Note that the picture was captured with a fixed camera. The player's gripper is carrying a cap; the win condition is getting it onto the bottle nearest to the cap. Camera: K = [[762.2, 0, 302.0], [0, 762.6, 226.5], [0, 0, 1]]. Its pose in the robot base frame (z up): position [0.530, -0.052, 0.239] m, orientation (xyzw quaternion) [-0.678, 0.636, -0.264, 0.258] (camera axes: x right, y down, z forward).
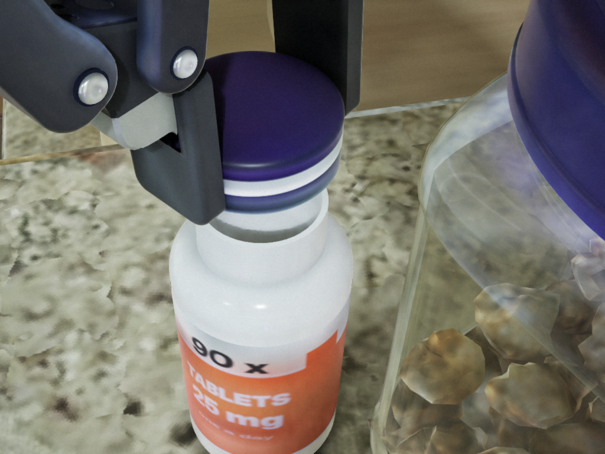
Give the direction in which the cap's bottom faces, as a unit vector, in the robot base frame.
[0.02, -0.01, -1.00]
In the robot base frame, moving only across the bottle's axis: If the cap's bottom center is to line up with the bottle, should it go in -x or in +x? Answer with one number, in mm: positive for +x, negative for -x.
4.9
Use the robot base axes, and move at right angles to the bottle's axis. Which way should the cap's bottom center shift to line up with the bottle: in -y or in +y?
-y
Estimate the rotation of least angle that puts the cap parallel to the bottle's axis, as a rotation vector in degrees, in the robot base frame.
[0, 1, 0]
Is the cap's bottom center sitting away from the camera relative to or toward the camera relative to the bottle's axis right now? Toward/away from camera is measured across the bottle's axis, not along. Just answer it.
Toward
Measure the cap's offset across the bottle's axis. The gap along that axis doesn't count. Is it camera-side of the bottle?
Yes.
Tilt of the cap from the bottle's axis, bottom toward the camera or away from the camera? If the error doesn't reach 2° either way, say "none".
none
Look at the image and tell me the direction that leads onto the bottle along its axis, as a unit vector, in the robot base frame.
[0.00, 0.00, -1.00]
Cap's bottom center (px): (253,152)
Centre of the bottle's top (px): (261,197)
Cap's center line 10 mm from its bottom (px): (252,119)
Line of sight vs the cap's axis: 48°
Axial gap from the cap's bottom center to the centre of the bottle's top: 19.0 mm
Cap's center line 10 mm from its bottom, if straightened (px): (253,118)
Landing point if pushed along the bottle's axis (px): (255,210)
